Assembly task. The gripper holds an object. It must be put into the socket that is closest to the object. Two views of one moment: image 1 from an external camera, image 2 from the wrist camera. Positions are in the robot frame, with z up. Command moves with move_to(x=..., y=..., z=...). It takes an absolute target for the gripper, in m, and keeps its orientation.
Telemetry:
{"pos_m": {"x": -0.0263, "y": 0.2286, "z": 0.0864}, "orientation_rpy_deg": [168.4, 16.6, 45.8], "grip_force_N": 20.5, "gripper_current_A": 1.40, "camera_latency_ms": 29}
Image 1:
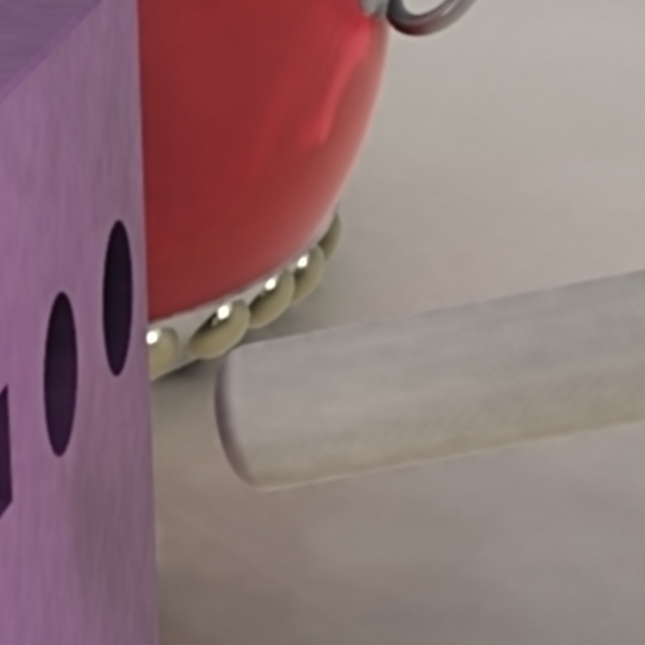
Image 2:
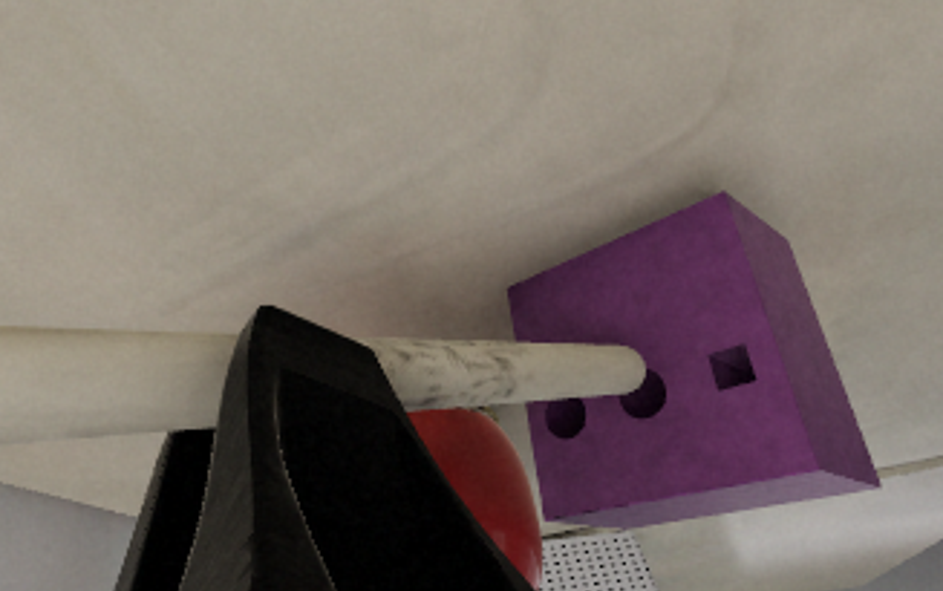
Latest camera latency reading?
29 ms

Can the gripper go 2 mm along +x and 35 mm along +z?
move_to(x=-0.0243, y=0.2286, z=0.1214)
